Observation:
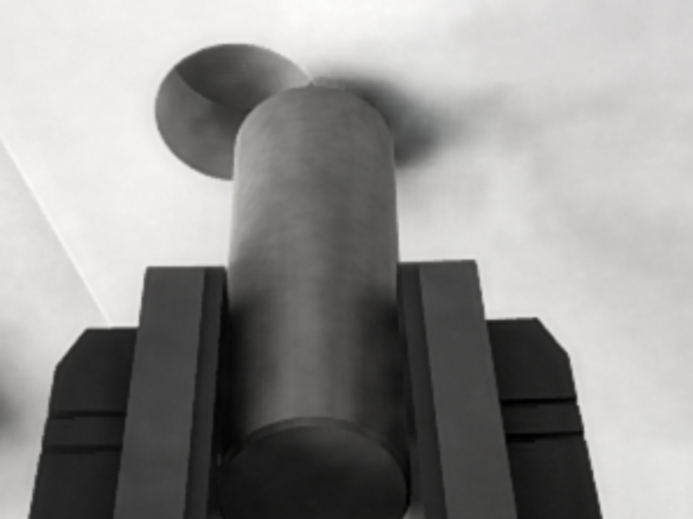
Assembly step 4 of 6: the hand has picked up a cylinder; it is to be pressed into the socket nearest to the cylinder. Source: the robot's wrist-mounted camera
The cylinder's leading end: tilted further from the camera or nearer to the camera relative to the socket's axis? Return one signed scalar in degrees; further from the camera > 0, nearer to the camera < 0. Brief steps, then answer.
If it were straight, the cylinder would be seen about 35° from end-on
It's seen about 34° from end-on
Its tail end leans 35 - 34 = 1° nearer to the camera, so its leading end points further from the camera
=> 1

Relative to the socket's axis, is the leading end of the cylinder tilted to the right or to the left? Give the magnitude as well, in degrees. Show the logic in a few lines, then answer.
Leading end at (314, 150)
30 mm back along its center line: (313, 341)
If it were straight, that would be at (306, 345)
The difference has a component of 7.0 px to the right
At about 11.35 px/mm, that's 7.0 / 11.35 = 0.6 mm
Its tail end leans asin(0.6 / 30) = 1° that way, so its leading end points to the left
=> 1 deg left

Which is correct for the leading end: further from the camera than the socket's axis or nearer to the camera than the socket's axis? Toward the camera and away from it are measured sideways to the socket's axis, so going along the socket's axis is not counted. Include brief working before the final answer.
Leading end at (314, 150), socket at (238, 114)
Gap along the axis ≈ 3.7 mm
Pushed straight in, it lands at (315, 129)
Its miss has a component of 9.1 px further from the camera
Scale that way ≈ 8.09 px/mm
Offset = 9.1 / 8.09 = 1.1 mm
=> further

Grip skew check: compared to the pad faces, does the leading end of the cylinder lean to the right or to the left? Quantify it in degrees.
1 deg right
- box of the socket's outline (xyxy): [155, 45, 321, 181]
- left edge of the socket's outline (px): (155, 108)
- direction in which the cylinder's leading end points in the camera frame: [-0.04, -0.56, 0.83]
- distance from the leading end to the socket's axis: 8.0 mm
